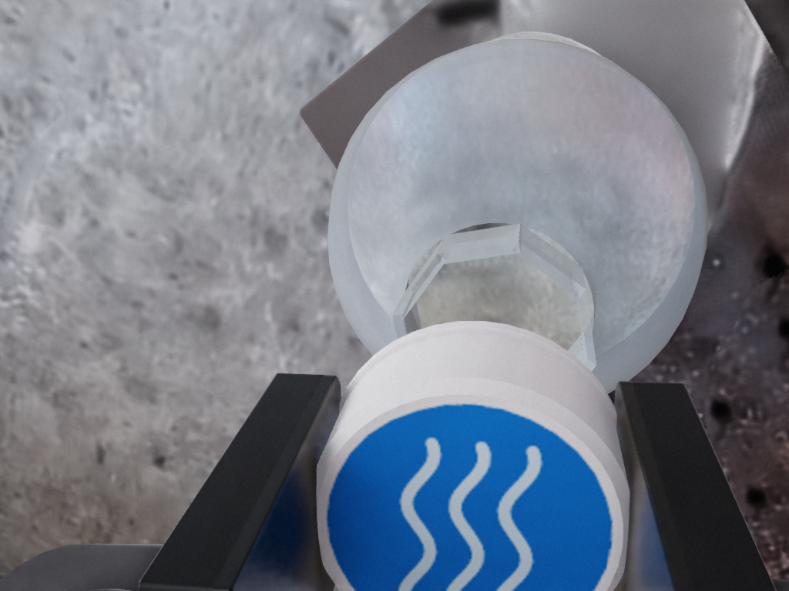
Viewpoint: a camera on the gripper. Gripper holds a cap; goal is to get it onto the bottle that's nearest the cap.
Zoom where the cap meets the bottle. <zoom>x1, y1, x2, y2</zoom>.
<zoom>140, 111, 620, 591</zoom>
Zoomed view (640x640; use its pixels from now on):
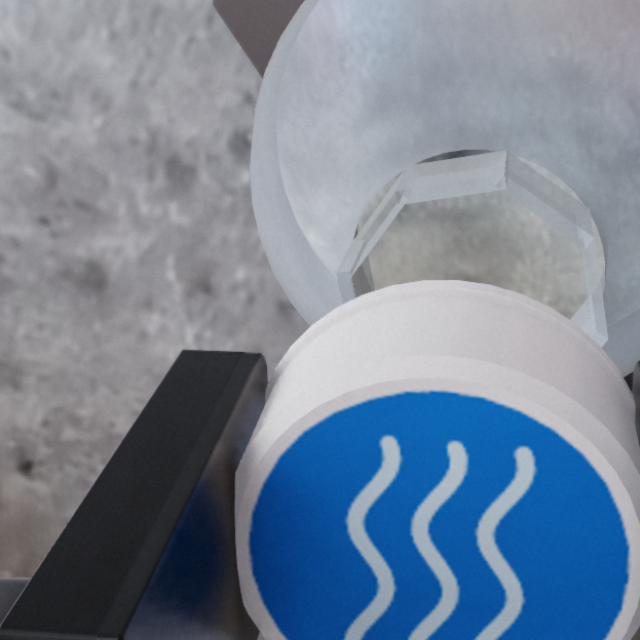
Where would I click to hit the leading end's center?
(446, 460)
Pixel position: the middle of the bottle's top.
(470, 305)
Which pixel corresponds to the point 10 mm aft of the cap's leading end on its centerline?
(439, 528)
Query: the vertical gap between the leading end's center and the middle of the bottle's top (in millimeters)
18.5 mm
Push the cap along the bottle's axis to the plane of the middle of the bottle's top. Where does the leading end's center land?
(459, 370)
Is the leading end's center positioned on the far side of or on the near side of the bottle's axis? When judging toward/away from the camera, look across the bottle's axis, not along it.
Far side
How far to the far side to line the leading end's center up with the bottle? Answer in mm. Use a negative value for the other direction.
-6.8
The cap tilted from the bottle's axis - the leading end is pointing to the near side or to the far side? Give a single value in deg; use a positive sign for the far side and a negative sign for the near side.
-1.7
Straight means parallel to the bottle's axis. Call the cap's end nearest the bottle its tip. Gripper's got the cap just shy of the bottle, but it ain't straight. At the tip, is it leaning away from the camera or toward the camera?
Toward
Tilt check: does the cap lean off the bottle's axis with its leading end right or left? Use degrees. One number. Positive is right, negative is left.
-1.6
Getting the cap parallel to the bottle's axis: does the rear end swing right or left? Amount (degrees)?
Left, 1.6°
